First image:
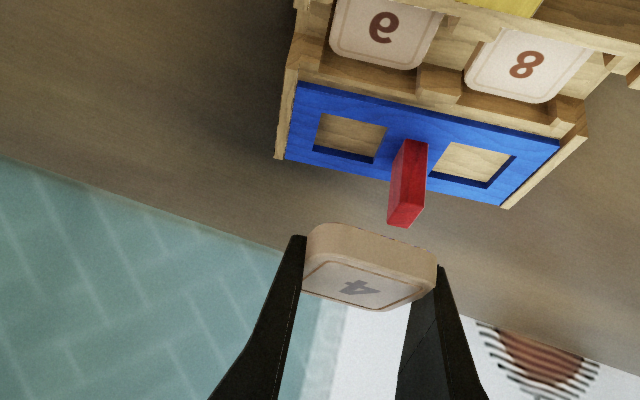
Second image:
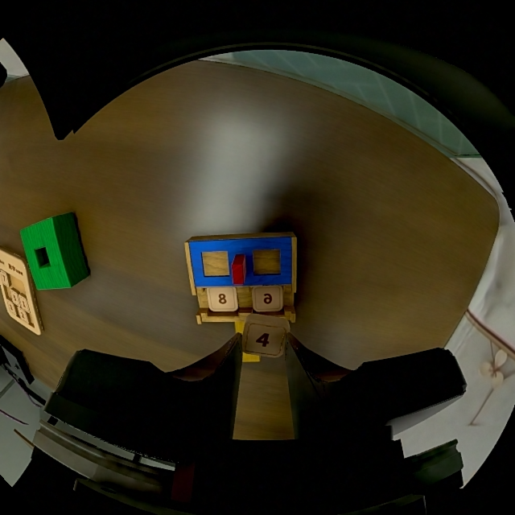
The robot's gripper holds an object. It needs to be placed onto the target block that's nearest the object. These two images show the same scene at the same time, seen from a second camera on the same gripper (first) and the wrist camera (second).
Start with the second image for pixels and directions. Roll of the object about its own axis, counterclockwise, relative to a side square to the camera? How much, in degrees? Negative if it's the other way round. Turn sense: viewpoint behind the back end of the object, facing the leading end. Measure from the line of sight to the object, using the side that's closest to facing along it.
-11

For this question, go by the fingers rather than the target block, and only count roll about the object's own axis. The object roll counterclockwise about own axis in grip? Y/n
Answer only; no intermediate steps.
No

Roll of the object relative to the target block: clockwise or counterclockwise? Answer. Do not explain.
Clockwise

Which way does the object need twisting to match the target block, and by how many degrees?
Counterclockwise, 13°

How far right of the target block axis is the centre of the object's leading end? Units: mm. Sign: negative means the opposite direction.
-2.8

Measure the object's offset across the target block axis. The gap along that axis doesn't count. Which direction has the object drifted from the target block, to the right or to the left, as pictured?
It has drifted to the left.

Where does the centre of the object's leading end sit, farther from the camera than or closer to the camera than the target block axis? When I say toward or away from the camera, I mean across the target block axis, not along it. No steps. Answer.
Closer

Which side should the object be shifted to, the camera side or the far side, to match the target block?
The far side, 8.5 mm.

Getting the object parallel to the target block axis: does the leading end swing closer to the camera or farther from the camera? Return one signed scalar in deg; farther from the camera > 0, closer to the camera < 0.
-1
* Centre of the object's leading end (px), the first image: [359, 256]
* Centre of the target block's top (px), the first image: [383, 28]
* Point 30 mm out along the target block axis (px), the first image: [372, 113]
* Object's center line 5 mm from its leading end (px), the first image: [356, 277]
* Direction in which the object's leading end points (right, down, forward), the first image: [0.16, -0.87, 0.47]
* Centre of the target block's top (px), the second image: [267, 298]
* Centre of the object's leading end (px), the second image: [264, 333]
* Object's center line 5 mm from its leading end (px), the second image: [264, 337]
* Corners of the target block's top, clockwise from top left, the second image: [251, 285], [283, 283], [283, 311], [252, 312]
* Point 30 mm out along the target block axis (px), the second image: [268, 316]
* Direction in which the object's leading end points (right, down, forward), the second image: [0.02, -0.30, 0.95]
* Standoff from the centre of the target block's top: 64.1 mm
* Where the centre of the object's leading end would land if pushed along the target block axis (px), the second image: [264, 290]
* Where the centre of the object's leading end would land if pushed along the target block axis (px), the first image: [385, 53]
